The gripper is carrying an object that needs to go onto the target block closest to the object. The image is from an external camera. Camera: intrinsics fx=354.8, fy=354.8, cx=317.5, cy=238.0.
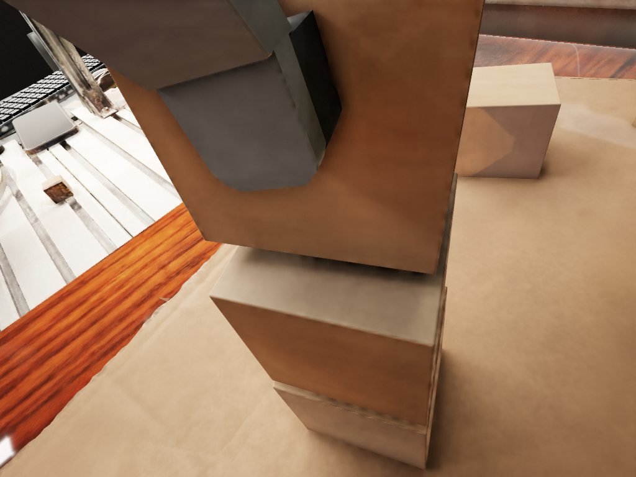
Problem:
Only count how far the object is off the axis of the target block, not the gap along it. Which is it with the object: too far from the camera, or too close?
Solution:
Too far from the camera, 13.2 mm.
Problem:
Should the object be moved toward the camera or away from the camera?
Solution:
toward the camera
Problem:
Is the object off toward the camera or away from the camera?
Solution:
away from the camera
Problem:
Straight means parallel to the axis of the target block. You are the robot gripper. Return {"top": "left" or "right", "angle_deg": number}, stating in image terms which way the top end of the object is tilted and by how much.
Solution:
{"top": "right", "angle_deg": 3}
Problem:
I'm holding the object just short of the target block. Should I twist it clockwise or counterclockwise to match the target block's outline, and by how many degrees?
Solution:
Clockwise, 2 degrees.
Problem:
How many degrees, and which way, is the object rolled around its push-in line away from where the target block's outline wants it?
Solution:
2° counterclockwise.
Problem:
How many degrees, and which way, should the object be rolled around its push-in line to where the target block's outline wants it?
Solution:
2° clockwise.
